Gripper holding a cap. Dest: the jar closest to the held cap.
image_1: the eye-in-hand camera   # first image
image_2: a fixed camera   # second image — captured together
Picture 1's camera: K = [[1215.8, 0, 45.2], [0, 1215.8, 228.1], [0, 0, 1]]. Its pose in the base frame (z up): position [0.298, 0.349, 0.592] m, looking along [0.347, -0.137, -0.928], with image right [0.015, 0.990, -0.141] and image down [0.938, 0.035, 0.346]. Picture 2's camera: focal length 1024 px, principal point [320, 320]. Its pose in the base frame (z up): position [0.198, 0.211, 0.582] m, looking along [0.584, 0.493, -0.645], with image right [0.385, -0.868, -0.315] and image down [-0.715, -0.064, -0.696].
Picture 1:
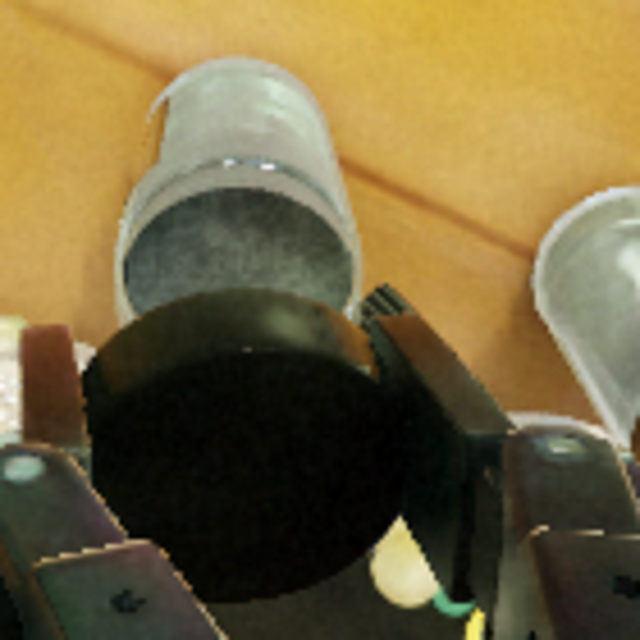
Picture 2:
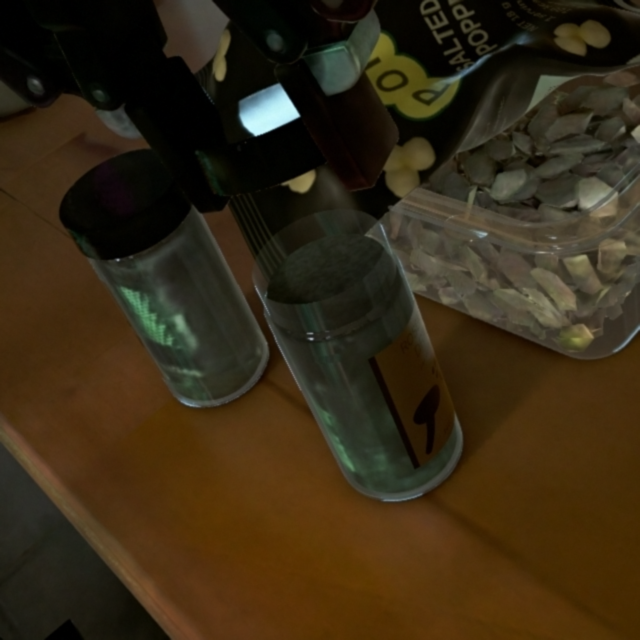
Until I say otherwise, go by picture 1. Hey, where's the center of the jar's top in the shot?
[237, 282]
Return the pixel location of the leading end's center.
[228, 420]
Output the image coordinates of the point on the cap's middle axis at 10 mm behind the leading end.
[240, 471]
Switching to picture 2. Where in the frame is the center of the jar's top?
[327, 276]
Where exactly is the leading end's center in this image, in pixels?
[287, 153]
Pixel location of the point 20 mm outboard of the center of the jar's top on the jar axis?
[304, 223]
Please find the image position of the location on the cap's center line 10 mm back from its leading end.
[272, 118]
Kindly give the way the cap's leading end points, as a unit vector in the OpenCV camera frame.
[0.37, 0.82, 0.43]
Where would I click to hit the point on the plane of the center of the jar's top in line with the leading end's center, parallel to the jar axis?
[335, 268]
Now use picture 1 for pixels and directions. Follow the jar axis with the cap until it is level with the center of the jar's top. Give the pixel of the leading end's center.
[228, 301]
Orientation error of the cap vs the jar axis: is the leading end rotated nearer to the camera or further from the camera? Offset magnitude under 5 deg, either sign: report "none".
nearer
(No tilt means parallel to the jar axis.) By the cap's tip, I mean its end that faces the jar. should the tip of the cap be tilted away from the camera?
yes
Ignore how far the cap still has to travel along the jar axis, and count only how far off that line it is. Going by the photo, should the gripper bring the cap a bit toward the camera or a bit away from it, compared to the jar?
A bit toward the camera, 3.4 mm.
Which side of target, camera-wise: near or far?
Far.
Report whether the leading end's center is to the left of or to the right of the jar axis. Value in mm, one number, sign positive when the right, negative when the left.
-1.5
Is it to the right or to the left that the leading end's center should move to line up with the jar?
right
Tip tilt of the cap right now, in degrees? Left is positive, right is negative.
+9°
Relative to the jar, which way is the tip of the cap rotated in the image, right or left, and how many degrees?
Left, 9 degrees
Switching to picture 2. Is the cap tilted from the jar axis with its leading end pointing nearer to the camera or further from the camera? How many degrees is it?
nearer, 15 deg
